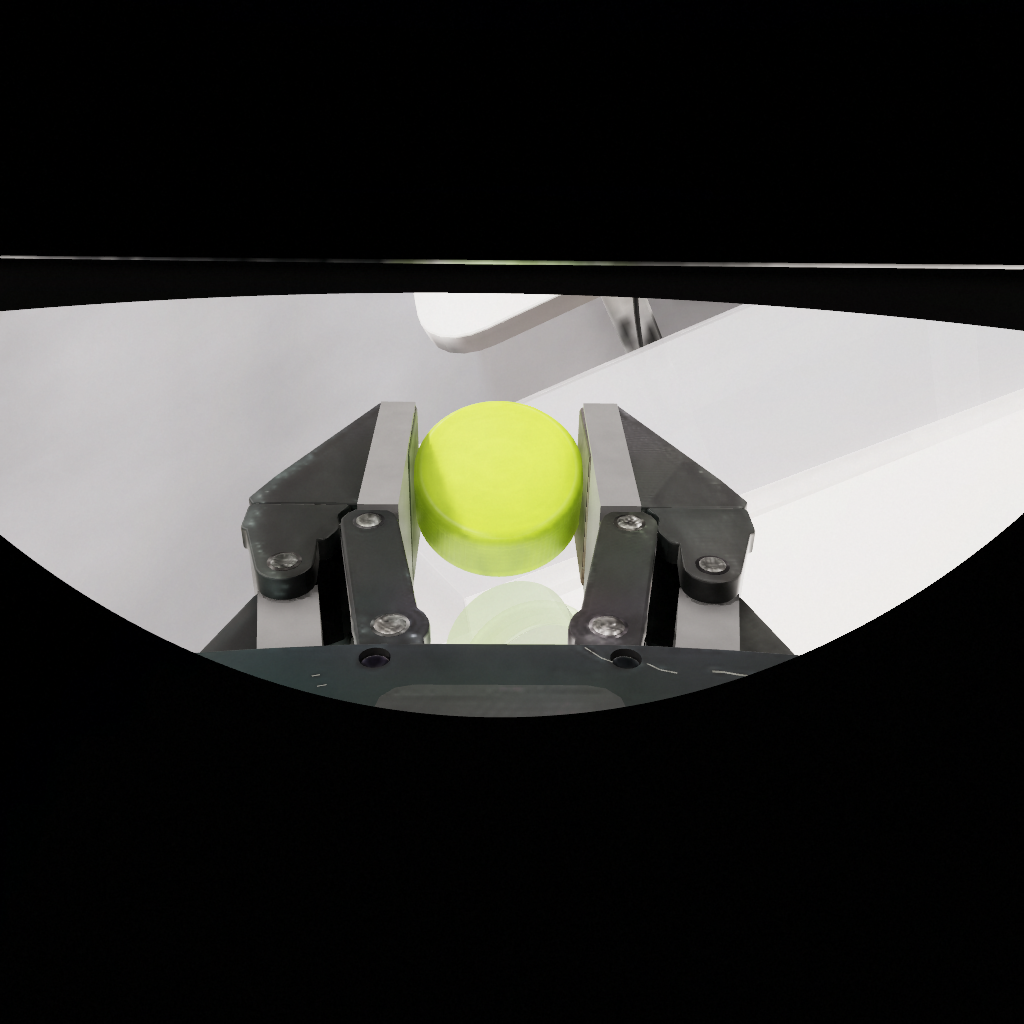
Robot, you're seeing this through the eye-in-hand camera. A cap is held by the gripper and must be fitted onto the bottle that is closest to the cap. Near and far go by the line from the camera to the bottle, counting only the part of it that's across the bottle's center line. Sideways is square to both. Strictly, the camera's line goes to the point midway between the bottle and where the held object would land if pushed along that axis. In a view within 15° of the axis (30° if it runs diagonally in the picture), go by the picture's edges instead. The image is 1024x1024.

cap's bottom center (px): (498, 503)
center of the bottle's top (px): (507, 638)
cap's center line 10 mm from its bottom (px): (498, 472)
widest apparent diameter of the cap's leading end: 167 px
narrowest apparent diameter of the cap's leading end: 141 px
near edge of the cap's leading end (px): (538, 568)
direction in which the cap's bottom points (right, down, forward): [-0.02, 0.52, 0.86]

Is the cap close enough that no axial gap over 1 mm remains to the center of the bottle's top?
no
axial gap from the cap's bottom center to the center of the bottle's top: 21.4 mm
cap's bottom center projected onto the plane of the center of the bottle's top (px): (540, 566)
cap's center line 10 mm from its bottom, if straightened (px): (476, 469)

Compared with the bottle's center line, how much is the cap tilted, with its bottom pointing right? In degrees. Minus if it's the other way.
-16

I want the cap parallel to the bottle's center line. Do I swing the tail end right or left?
left

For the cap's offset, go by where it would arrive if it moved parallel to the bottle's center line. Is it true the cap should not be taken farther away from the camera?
Yes

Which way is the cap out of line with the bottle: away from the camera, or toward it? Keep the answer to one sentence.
It is out of line away from the camera.

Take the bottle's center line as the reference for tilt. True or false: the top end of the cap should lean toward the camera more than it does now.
False

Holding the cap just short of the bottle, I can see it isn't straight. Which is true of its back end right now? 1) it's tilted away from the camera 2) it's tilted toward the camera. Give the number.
2
